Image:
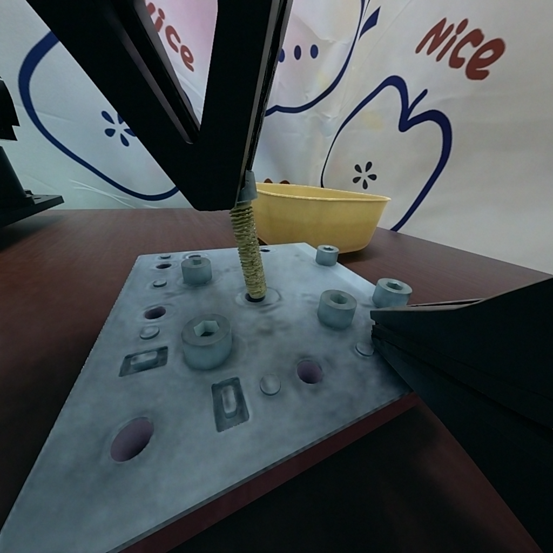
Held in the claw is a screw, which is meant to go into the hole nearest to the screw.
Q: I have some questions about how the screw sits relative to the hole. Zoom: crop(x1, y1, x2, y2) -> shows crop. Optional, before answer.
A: crop(180, 220, 300, 340)
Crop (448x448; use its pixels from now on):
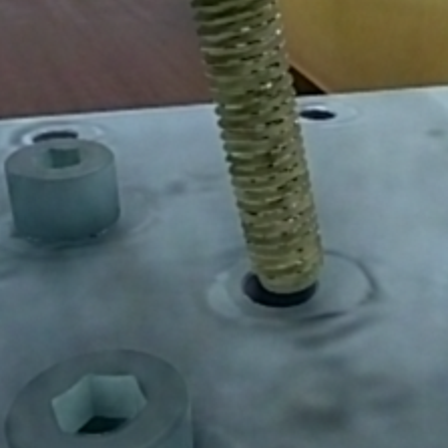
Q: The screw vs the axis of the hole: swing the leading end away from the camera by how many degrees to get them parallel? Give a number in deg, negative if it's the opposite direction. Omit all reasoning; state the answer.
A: +1.5
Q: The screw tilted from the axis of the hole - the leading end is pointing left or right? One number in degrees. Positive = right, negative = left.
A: +11.0
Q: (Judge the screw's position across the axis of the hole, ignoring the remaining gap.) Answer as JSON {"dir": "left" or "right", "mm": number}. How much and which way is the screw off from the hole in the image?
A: {"dir": "right", "mm": 1}
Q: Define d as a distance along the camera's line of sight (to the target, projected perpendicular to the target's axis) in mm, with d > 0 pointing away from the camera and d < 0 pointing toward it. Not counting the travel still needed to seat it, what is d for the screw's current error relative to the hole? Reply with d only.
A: -2
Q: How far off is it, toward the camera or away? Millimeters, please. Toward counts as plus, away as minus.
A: +2 mm
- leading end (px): (292, 278)
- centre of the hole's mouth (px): (280, 284)
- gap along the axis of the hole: 2 mm
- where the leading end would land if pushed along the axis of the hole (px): (291, 296)
